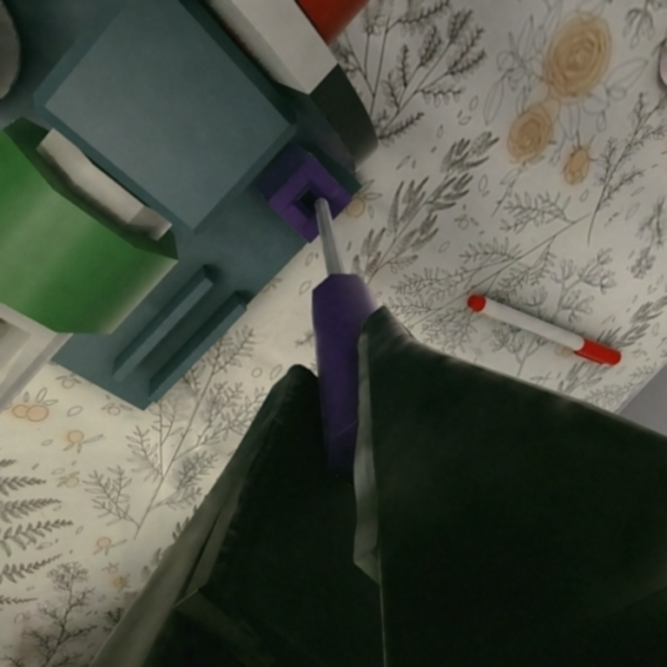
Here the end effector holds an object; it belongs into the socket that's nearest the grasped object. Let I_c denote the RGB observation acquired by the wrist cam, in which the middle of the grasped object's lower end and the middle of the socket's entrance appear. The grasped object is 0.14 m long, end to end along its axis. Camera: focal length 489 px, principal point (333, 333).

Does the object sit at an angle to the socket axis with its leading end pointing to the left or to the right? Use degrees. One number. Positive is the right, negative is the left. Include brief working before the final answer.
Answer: Leading end at (321, 202)
50 mm back along its center line: (330, 249)
If it were straight, that would be at (359, 240)
The difference has a component of 27.9 px to the left
At about 2.95 px/mm, that's 27.9 / 2.95 = 9.5 mm
Its tail end leans asin(9.5 / 50) = 11° that way, so its leading end points to the right
Answer: +11

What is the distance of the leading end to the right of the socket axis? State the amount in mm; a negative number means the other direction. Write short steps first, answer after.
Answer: Leading end at (321, 202), socket at (311, 201)
Gap along the axis ≈ 1.8 mm
Pushed straight in, it lands at (319, 201)
Its miss has a component of 8.9 px to the right
Scale that way ≈ 2.35 px/mm
Offset = 8.9 / 2.35 = 3.8 mm
Answer: +3.8

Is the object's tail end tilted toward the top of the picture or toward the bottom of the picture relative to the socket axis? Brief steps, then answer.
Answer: Leading end at (321, 202)
50 mm back along its center line: (330, 249)
If it were straight, that would be at (359, 240)
The difference has a component of 7.9 px toward the bottom of the picture
At about 2.95 px/mm, that's 7.9 / 2.95 = 2.7 mm
Its tail end leans asin(2.7 / 50) = 3° that way, so its leading end points toward the top of the picture
Answer: down
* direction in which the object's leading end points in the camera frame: [-0.09, -0.53, 0.84]
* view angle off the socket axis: 19°
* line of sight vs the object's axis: 18°
